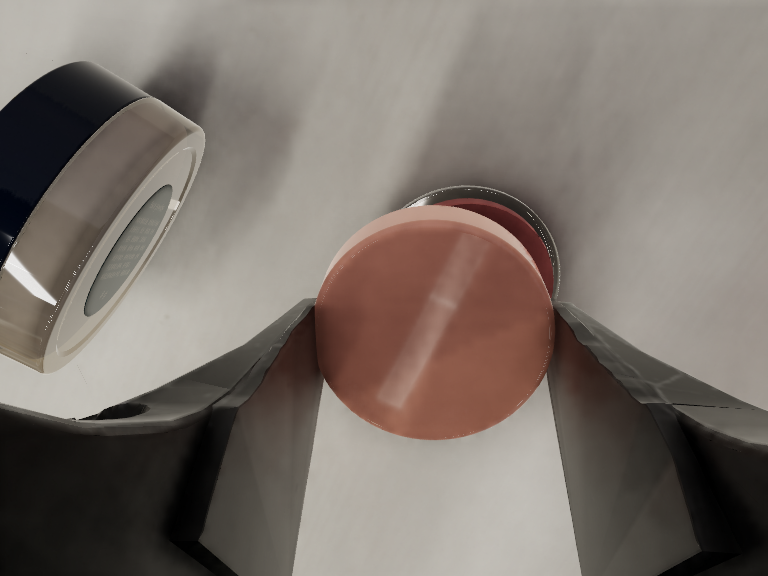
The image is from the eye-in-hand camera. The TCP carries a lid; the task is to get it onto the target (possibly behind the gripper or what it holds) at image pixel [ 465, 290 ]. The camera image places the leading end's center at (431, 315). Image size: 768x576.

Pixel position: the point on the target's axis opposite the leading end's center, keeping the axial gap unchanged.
(474, 316)

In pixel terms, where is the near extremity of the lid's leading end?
(401, 208)

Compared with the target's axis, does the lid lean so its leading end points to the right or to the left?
right

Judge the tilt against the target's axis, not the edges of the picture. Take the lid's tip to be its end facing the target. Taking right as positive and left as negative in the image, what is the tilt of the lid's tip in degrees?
3.8°

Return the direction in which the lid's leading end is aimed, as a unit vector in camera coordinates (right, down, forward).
[0.07, -0.36, 0.93]

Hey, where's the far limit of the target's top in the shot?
(484, 366)

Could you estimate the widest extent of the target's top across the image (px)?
179 px

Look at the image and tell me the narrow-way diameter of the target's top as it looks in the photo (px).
162 px

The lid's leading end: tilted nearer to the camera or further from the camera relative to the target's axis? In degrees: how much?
further, 1.5 deg

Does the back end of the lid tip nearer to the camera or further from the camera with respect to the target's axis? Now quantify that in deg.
nearer, 1.5 deg

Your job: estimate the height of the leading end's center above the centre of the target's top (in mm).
17.4 mm

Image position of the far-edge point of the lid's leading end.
(457, 410)

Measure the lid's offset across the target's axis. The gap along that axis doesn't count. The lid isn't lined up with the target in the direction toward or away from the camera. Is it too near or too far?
Too near

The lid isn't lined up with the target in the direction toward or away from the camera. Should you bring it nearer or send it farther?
Farther
